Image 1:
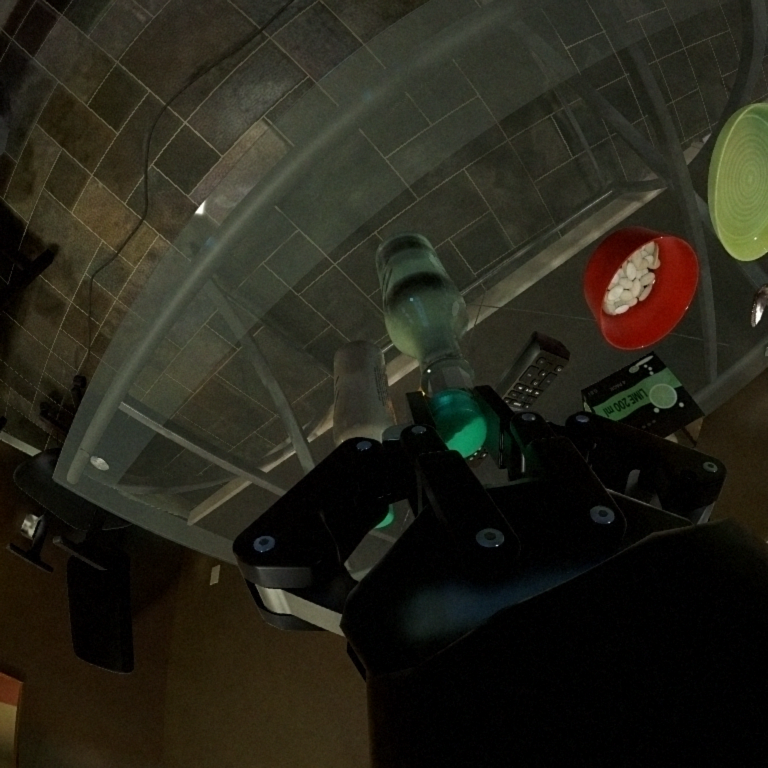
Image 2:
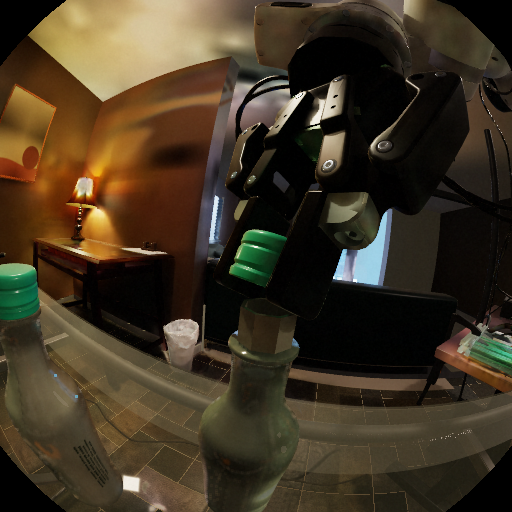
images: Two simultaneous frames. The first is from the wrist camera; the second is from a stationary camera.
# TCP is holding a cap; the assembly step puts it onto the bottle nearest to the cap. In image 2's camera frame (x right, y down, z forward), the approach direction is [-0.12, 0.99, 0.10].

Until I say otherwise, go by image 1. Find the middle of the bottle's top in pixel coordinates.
(454, 402)
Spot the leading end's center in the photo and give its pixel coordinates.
(450, 415)
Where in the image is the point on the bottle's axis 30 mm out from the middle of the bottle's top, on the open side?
(471, 454)
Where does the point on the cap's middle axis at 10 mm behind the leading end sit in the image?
(454, 426)
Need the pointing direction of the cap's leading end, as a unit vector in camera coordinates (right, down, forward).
[-0.05, -0.40, 0.92]
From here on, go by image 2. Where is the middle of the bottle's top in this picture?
(269, 306)
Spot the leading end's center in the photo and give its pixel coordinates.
(262, 286)
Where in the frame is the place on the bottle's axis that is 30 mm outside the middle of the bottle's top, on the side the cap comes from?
(281, 220)
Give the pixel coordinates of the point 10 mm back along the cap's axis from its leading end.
(272, 260)
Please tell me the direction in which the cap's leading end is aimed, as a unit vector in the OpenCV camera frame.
[-0.35, 0.93, -0.13]
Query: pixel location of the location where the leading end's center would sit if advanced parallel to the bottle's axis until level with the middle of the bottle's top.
(260, 304)
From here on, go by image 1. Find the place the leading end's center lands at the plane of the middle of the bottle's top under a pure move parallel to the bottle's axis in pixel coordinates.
(446, 404)
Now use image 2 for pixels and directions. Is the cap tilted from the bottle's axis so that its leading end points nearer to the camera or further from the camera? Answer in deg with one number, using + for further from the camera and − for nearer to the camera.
-14
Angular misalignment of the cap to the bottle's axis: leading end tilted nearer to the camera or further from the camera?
Nearer
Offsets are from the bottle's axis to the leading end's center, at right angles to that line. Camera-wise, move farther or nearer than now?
Nearer
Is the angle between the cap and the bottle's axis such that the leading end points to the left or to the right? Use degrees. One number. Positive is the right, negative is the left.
-13
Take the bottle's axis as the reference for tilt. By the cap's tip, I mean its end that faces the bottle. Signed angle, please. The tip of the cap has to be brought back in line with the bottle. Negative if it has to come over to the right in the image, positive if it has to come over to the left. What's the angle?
-13°
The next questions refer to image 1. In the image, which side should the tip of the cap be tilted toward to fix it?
Right
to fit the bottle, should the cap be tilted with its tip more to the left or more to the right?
right
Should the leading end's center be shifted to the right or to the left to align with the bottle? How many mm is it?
3.8 mm right
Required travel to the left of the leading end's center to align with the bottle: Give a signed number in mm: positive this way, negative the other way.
-3.8
